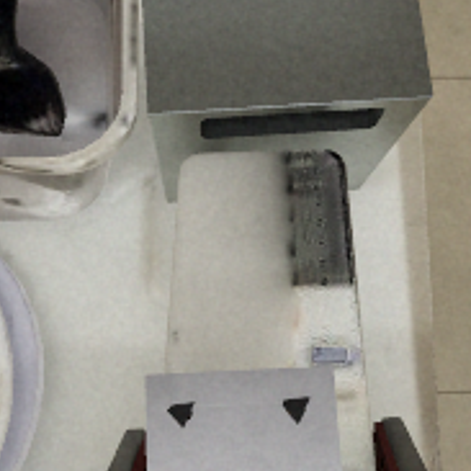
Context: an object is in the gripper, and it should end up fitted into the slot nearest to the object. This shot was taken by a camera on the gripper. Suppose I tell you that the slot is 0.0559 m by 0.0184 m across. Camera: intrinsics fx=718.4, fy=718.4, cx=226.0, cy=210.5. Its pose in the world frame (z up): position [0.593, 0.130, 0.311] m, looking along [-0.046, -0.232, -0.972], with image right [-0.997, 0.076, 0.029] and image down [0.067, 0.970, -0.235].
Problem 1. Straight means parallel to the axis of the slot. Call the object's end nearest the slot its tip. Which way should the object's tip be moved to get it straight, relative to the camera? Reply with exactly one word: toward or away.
toward
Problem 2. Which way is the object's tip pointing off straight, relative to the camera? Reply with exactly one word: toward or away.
away
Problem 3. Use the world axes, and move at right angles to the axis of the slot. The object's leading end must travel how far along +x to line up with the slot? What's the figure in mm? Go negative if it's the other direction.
-7.7
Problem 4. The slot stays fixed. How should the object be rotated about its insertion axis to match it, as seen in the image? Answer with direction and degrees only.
clockwise 6 degrees
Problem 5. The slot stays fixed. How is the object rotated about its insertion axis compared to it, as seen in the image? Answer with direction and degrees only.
counterclockwise 6 degrees
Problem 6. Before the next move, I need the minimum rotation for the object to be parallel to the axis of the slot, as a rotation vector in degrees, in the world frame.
[-18, 0, 6]
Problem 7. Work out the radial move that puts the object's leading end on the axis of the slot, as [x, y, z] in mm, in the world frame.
[-7.7, 0.0, 21.1]
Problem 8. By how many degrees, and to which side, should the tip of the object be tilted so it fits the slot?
3° to the left
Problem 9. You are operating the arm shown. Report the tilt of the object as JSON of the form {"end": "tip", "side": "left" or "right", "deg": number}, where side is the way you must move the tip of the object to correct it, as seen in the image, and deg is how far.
{"end": "tip", "side": "left", "deg": 3}
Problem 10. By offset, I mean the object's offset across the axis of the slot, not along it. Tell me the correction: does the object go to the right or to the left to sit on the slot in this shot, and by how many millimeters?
To the right, 10.3 millimeters
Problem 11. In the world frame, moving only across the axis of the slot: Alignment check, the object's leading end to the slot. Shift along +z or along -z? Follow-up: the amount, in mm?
+z, 21.1 mm
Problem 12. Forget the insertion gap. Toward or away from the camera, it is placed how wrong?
Too far away from the camera
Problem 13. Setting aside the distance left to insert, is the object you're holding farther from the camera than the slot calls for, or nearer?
Farther
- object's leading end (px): [262, 162]
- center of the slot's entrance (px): [290, 123]
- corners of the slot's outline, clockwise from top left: [200, 118], [387, 107], [373, 128], [200, 139]
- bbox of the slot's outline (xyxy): [200, 107, 387, 139]
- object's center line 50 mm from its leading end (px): [264, 298]
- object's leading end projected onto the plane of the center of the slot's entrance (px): [260, 147]
